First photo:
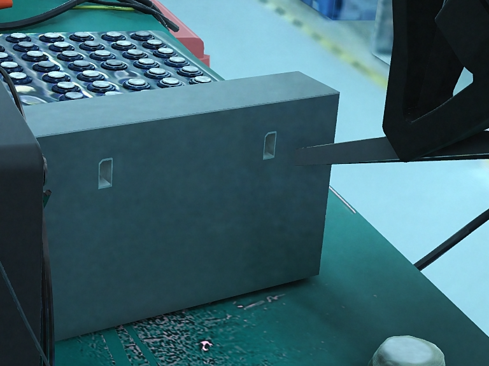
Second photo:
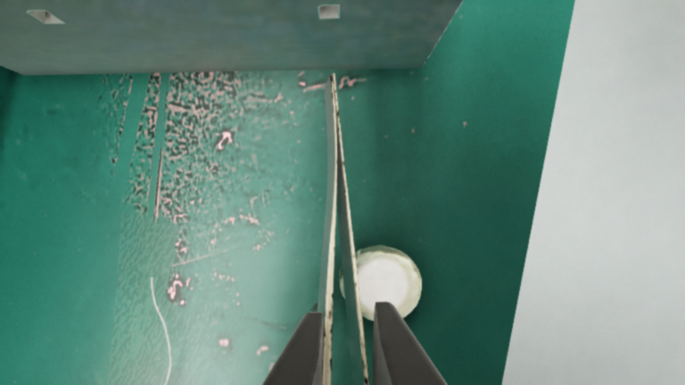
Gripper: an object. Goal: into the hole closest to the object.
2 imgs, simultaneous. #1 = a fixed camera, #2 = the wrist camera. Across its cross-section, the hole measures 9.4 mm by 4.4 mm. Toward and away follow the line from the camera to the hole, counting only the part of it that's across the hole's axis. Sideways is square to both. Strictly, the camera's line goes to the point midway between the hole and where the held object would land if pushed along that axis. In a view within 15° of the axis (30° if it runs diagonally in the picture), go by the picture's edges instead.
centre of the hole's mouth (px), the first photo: [269, 145]
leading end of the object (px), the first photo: [295, 157]
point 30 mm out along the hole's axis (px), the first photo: [317, 175]
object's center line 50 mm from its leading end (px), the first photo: [385, 153]
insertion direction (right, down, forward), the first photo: [-0.54, -0.37, 0.76]
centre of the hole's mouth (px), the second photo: [329, 12]
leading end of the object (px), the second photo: [329, 80]
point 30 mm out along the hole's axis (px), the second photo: [331, 138]
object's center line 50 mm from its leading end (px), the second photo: [336, 289]
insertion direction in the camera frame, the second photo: [-0.02, -1.00, 0.02]
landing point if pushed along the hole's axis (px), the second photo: [328, 9]
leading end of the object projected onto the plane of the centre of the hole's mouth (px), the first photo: [269, 141]

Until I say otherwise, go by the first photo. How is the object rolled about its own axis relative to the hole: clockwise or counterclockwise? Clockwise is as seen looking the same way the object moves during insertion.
clockwise

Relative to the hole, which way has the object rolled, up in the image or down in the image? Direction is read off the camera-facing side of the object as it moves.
up

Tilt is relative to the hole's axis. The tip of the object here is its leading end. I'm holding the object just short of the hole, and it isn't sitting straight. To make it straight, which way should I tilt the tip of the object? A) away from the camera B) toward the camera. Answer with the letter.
B

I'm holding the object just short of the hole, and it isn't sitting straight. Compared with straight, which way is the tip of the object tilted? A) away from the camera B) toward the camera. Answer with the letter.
A

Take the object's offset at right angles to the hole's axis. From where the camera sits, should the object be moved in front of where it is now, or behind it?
behind

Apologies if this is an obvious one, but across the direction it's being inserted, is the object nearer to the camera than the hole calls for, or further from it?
nearer

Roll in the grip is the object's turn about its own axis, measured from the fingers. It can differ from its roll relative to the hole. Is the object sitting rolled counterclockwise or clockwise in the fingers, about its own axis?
clockwise

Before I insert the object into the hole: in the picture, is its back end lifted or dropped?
Lifted

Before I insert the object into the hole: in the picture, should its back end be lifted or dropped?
Dropped

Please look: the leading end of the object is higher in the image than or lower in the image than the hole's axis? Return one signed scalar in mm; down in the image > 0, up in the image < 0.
-1.3

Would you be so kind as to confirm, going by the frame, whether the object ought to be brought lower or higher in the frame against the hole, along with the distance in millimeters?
Lower, 1.3 mm
